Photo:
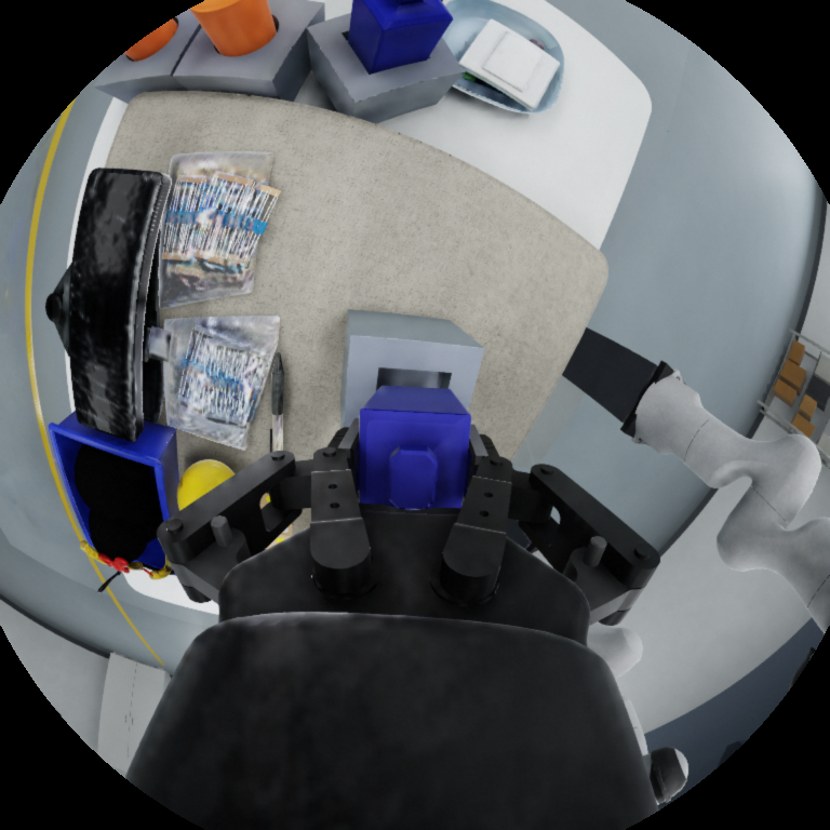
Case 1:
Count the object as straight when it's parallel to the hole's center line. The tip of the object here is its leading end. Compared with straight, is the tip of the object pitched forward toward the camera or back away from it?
The tip is pitched back away from the camera.
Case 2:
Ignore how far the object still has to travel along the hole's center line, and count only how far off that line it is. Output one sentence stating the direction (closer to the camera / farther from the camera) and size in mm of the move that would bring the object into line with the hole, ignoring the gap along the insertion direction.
Move it 3 mm closer to the camera.
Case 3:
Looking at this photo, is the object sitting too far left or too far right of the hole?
It's sitting too far left.
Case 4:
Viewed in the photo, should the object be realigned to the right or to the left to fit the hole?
Right
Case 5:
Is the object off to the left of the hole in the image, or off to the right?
It's off to the left.
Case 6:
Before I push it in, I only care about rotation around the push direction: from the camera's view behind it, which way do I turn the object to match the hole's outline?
Clockwise
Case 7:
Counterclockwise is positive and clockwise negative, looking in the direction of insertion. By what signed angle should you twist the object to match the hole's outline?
-4.4°
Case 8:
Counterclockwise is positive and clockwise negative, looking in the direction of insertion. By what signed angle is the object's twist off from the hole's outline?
+4.4°
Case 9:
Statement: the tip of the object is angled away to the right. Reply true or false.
true
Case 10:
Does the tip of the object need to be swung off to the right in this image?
No.
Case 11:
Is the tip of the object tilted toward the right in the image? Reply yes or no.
yes
